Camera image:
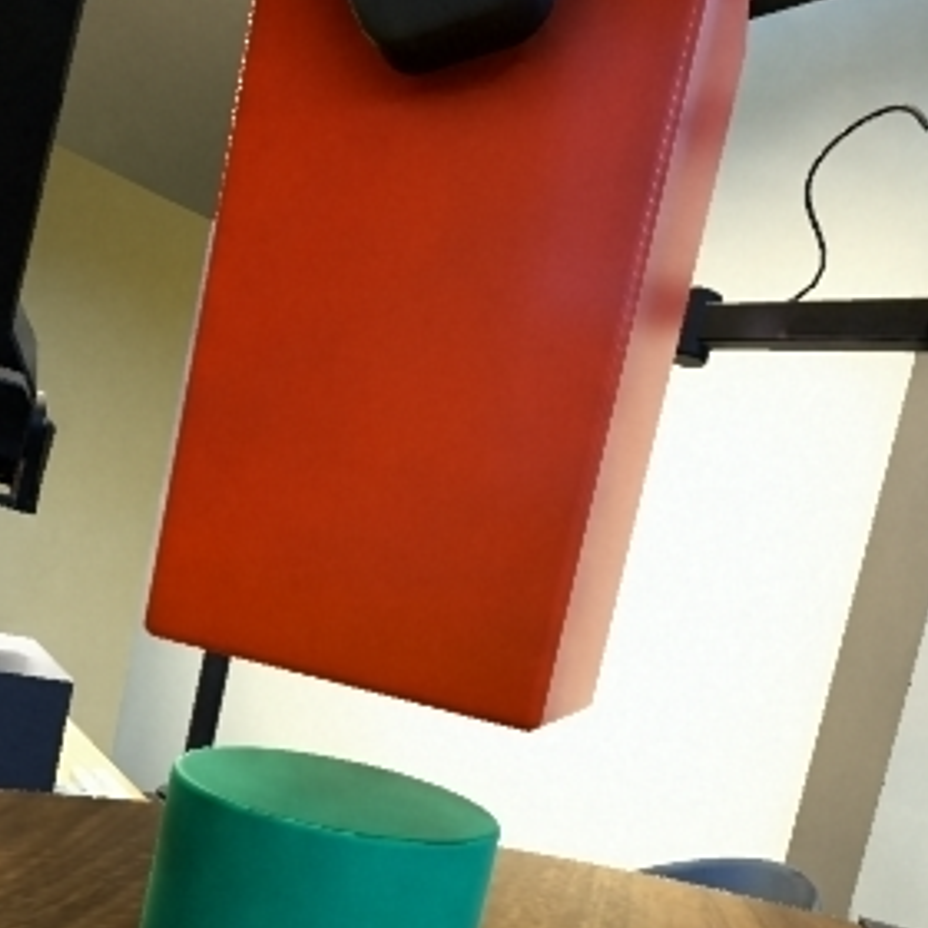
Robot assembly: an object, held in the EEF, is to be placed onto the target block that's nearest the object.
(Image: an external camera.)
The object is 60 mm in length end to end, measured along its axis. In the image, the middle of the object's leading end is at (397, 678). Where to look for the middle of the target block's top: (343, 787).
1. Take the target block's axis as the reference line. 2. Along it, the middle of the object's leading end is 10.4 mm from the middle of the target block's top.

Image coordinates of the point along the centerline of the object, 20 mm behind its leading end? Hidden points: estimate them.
(450, 434)
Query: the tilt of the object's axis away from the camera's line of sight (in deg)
84
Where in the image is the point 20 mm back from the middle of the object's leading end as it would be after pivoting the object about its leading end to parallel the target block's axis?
(451, 435)
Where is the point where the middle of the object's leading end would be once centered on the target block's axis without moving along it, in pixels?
(369, 669)
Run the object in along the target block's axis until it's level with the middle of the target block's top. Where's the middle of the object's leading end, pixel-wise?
(370, 798)
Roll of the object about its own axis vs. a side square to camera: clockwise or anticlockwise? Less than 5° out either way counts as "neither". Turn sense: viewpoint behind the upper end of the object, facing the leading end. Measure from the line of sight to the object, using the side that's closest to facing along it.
clockwise
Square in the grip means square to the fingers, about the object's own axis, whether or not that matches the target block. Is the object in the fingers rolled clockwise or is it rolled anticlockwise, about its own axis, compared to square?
anticlockwise
